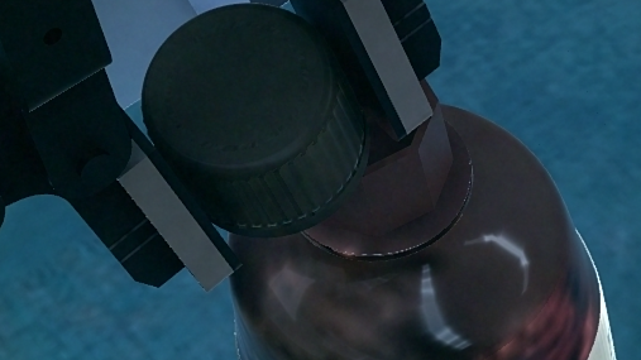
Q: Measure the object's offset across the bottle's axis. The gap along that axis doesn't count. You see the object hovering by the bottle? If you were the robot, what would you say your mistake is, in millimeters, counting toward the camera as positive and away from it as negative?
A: +5 mm
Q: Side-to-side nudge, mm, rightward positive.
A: 14 mm
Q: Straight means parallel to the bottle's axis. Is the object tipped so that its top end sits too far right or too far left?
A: left
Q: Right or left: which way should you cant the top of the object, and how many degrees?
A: Right, 5 degrees
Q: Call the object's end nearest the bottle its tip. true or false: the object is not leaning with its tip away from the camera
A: false
